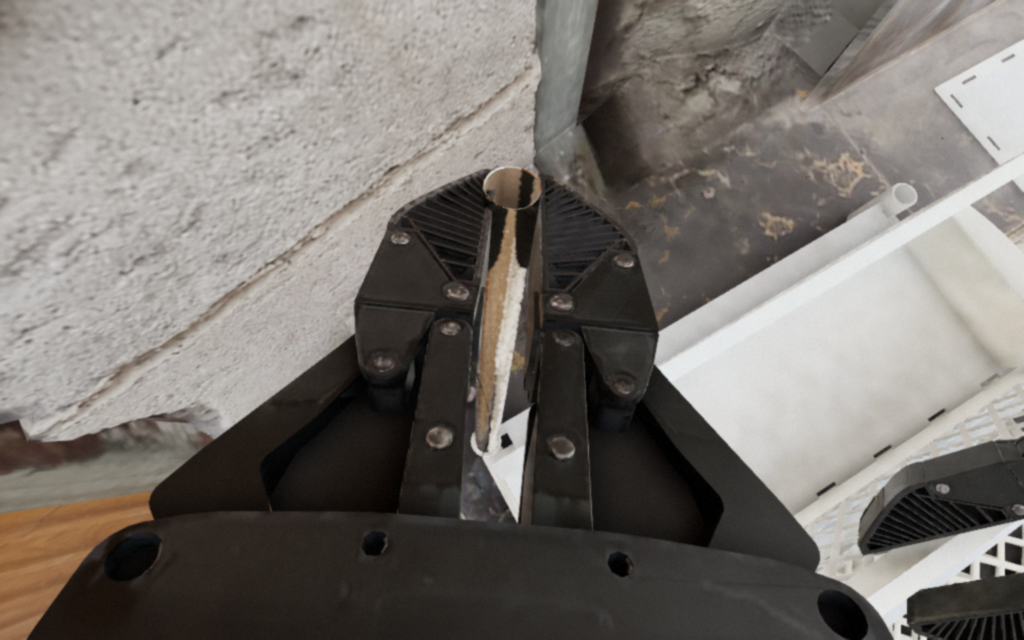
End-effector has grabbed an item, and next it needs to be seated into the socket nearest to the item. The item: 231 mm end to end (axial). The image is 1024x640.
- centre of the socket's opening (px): (486, 441)
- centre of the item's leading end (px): (486, 440)
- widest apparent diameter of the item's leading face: 24 px
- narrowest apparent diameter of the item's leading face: 23 px
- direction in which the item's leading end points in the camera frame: [-0.07, 0.50, 0.87]
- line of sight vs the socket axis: 1°

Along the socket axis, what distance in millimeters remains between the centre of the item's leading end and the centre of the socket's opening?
Hard to tell from nearly end-on: roughly 0 to 34 mm. A look from the side would help.
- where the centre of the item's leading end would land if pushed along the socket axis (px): (486, 440)

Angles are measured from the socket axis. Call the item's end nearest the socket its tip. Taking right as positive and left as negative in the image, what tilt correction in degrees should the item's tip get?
2°

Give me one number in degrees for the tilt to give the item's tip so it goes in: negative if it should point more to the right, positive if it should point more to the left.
-2°

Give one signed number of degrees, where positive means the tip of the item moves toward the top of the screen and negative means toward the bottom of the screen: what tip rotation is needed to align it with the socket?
16

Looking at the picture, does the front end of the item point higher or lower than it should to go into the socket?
lower
